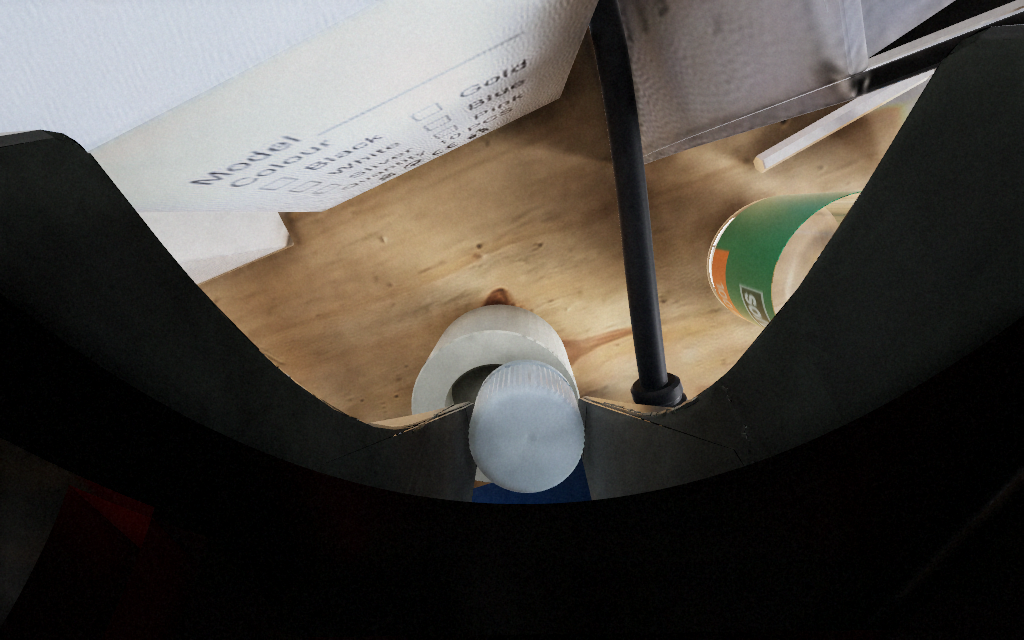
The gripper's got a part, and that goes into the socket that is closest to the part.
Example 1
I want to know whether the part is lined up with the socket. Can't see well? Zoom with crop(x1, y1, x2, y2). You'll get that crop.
crop(360, 220, 670, 530)
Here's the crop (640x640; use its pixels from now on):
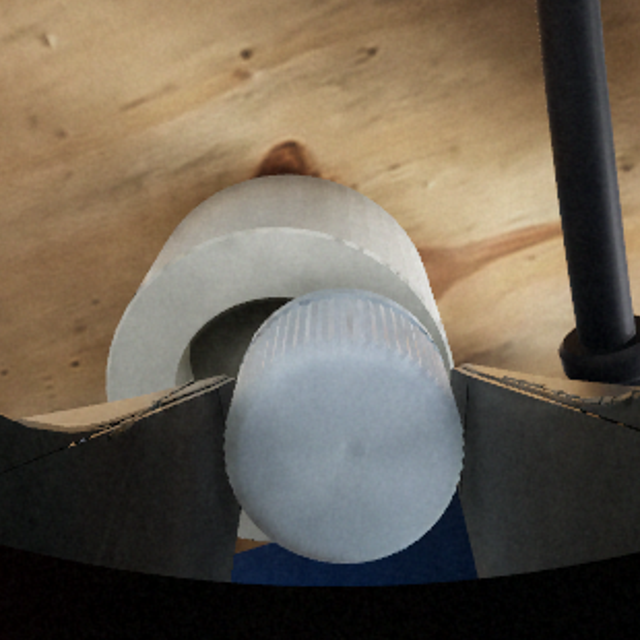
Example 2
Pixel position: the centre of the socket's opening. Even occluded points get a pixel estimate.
(280, 396)
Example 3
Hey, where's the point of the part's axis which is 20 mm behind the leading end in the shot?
(343, 447)
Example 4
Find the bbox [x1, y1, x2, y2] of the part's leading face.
[240, 287, 445, 480]
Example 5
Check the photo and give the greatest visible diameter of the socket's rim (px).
212 px
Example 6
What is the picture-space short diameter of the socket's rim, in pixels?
190 px
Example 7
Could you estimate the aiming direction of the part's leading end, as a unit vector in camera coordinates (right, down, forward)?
[0.03, -0.18, 0.98]
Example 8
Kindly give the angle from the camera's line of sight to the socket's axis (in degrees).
29°
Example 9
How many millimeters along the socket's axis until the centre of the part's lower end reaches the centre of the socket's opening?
2.4 mm
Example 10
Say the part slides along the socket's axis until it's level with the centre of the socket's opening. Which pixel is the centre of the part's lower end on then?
(342, 378)
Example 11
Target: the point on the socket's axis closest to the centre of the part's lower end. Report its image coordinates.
(279, 403)
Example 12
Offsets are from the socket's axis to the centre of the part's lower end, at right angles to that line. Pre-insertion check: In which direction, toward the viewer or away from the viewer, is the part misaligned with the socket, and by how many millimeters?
Toward the viewer, 3.5 mm
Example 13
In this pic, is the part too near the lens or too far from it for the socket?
Too near
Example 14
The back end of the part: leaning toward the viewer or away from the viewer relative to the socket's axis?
toward
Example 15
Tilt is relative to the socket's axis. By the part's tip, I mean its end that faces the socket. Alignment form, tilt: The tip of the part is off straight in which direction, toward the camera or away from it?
The tip is off straight by 5° away from the camera.
